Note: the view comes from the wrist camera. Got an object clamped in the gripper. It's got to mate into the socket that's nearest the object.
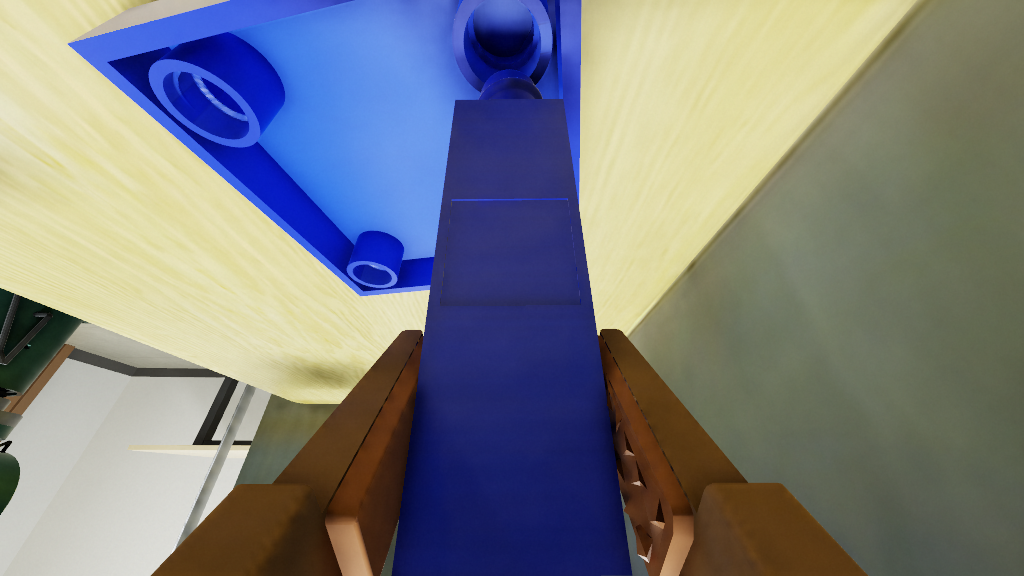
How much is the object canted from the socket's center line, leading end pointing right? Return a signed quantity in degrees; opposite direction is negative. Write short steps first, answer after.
Leading end at (509, 99)
50 mm back along its center line: (509, 207)
If it were straight, that would be at (507, 198)
The difference has a component of 2.3 px right
At about 3.69 px/mm, that's 2.3 / 3.69 = 0.6 mm
Its back end leans asin(0.6 / 50) = 1° that way, so its leading end points left
Answer: -1
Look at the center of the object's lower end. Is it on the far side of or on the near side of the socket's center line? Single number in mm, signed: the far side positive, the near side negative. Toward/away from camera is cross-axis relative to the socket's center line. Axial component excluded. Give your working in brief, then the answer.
Leading end at (509, 99), socket at (502, 47)
Gap along the axis ≈ 2.9 mm
Pushed straight in, it lands at (509, 95)
Its miss has a component of 47.5 px to the far side
Scale that way ≈ 3.31 px/mm
Offset = 47.5 / 3.31 = 14.4 mm
Answer: 14.4
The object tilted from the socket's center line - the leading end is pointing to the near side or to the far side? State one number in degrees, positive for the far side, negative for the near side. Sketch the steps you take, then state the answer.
Leading end at (509, 99)
50 mm back along its center line: (509, 207)
If it were straight, that would be at (507, 198)
The difference has a component of 8.9 px to the far side
At about 2.81 px/mm, that's 8.9 / 2.81 = 3.2 mm
Its back end leans asin(3.2 / 50) = 4° that way, so its leading end points to the near side
Answer: -4
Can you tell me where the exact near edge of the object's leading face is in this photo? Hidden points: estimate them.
(510, 67)
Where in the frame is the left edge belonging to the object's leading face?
(479, 98)
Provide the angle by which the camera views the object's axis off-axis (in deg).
30
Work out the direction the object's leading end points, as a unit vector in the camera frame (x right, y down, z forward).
[-0.01, -0.88, 0.47]
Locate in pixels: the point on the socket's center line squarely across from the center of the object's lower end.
(502, 51)
